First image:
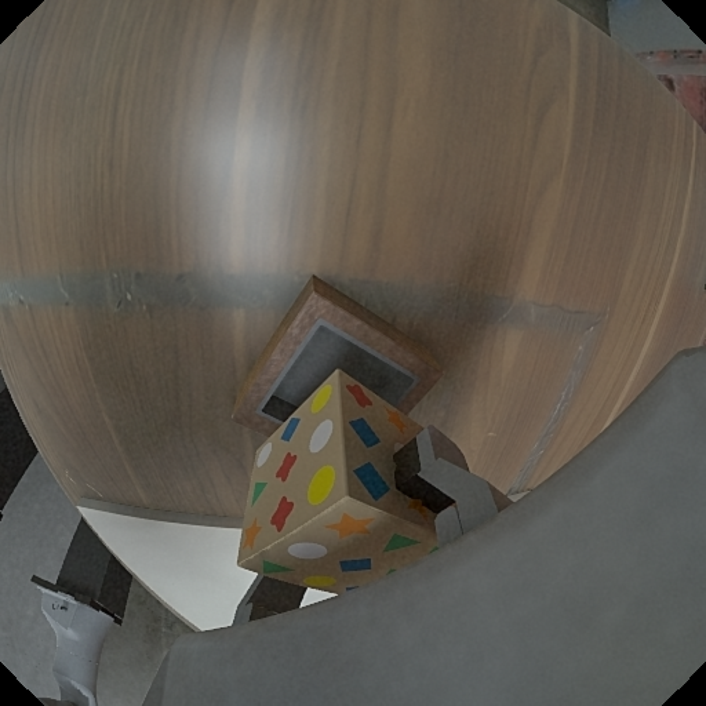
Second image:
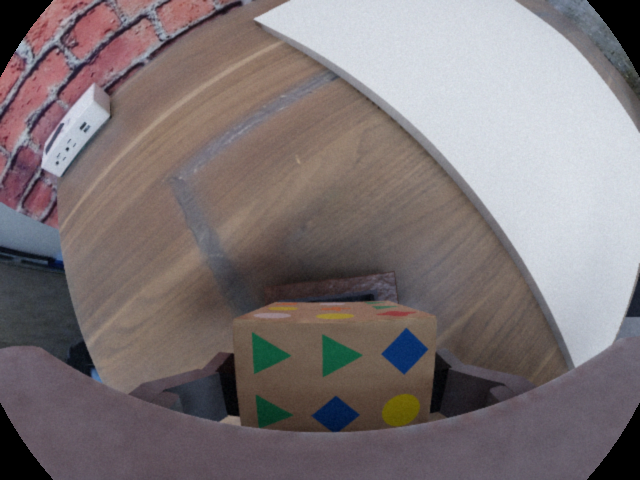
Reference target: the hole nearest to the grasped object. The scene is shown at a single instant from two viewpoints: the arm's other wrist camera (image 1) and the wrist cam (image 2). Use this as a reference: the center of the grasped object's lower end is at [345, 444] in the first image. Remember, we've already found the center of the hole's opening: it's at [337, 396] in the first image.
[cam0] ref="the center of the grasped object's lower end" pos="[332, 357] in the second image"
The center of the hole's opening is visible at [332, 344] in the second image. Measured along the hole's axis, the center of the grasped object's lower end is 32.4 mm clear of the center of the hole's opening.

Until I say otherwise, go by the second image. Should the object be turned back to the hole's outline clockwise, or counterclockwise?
counterclockwise
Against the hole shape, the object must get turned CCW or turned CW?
CCW
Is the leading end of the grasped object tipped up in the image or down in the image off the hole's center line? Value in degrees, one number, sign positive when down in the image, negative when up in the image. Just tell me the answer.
-2
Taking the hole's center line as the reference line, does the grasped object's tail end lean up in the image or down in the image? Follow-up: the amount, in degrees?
down, 2°
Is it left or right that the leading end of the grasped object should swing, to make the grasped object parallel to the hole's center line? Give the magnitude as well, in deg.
right, 2°
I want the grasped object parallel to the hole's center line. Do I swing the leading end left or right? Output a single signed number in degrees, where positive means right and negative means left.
2
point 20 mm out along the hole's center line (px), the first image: [341, 423]
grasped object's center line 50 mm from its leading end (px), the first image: [354, 553]
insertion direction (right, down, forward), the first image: [-0.13, -0.48, 0.87]
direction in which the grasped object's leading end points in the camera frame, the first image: [-0.07, -0.49, 0.87]
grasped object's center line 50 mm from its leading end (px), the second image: [335, 408]
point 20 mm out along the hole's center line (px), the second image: [331, 353]
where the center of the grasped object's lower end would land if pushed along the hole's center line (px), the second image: [333, 343]
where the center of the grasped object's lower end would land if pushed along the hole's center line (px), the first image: [338, 398]
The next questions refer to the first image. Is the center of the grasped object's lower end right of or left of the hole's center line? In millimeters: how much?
right, 0.3 mm
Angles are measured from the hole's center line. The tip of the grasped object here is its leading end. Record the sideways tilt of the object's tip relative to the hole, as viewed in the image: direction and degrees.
Right, 3°
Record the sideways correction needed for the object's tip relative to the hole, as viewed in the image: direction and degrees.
Left, 3°
